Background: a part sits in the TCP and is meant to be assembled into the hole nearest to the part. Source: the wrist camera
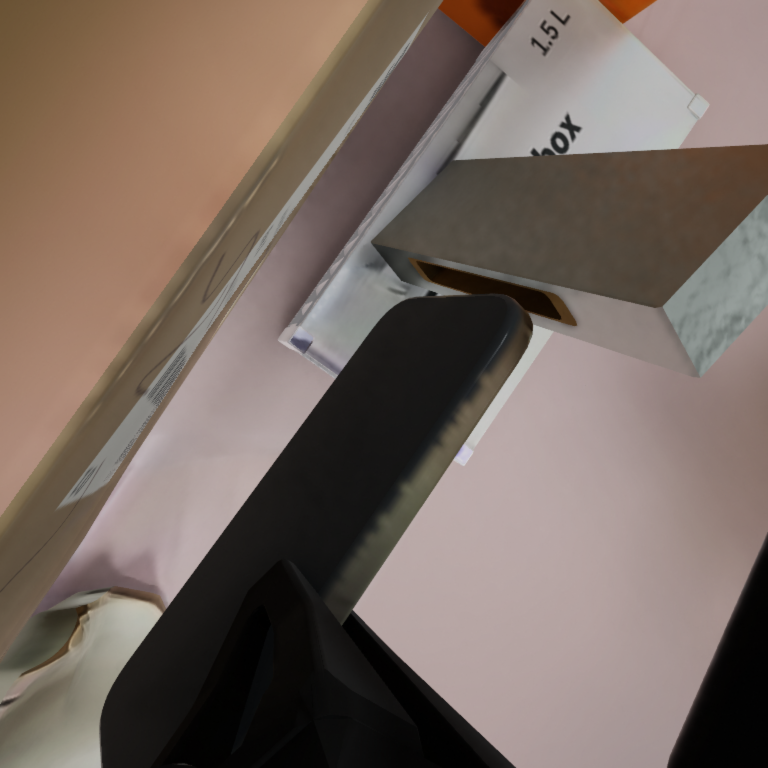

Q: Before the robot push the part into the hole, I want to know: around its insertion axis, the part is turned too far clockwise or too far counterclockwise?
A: Too far counterclockwise

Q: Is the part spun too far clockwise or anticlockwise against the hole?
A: anticlockwise

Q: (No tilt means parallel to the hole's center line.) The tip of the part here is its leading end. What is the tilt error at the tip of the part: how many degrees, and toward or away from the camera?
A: 6° away from the camera

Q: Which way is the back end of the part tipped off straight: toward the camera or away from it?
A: The back end is tipped toward the camera.

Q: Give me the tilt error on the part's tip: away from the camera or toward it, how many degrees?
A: Away from the camera, 6°

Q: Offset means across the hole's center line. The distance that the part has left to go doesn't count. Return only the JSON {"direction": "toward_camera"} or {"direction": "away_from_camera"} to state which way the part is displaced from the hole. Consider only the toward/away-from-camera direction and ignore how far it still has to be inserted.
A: {"direction": "toward_camera"}

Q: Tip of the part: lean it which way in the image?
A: Right

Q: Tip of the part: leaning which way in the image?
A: Left
